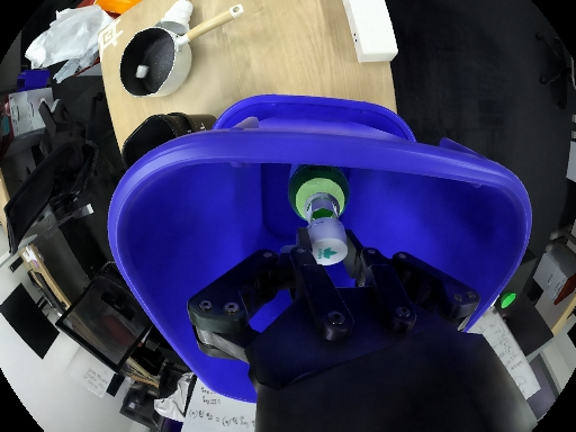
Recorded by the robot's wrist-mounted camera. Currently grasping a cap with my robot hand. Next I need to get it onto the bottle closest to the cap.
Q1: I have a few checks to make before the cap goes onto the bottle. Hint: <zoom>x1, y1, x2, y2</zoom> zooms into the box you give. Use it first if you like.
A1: <zoom>270, 150, 390, 270</zoom>
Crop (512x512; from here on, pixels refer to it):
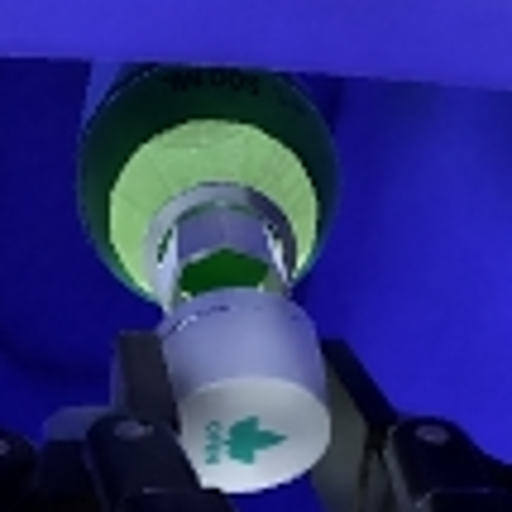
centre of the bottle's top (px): x=226, y=301
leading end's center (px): x=233, y=348
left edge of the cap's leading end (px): x=149, y=360
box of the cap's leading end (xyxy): [149, 286, 316, 403]
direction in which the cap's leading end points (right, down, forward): [0.02, -0.67, 0.74]
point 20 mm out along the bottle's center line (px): x=234, y=357
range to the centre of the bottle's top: 17.9 cm
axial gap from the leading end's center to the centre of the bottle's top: 13.6 mm
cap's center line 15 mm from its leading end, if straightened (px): x=239, y=396
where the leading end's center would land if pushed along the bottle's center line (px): x=228, y=311
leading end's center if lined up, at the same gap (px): x=231, y=338
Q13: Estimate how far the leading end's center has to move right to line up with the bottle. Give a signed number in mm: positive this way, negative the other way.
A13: -0.1
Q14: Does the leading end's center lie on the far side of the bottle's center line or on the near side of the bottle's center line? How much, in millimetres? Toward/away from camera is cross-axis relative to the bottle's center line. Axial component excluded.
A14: 2.3 mm to the far side
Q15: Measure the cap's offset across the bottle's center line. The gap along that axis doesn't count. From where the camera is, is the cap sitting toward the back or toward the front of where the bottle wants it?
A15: back
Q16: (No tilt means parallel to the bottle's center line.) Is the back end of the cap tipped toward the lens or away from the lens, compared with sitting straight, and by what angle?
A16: Away from the lens, 15°
